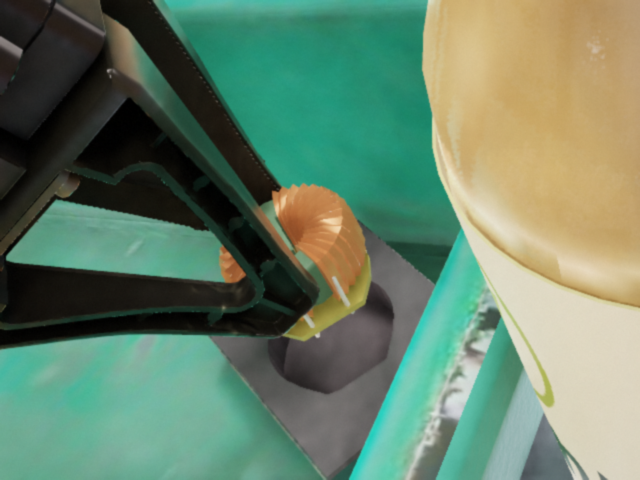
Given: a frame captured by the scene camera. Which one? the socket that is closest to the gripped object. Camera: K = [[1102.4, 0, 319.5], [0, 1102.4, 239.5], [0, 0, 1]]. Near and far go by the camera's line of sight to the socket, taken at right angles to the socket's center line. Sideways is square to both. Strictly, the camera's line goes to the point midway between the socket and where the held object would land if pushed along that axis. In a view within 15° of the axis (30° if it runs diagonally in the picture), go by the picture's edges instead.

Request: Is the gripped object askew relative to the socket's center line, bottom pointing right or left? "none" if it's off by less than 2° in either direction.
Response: none

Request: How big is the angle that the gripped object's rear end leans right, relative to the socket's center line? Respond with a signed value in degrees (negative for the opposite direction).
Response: 0

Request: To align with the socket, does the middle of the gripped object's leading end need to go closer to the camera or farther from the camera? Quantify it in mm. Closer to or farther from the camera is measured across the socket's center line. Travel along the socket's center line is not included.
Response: farther, 1 mm

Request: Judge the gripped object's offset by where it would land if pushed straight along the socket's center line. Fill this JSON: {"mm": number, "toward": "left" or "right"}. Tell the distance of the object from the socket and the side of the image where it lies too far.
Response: {"mm": 2, "toward": "right"}

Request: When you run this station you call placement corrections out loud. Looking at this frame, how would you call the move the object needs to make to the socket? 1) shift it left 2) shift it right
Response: 1

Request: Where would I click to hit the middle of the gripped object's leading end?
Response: [307, 277]

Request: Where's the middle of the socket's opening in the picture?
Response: [329, 329]

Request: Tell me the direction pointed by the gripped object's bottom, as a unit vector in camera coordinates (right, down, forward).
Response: [0.38, 0.64, 0.66]

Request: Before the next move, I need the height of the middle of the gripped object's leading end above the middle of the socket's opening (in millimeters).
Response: 19 mm

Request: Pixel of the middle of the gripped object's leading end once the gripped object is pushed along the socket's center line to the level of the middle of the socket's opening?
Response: [338, 327]
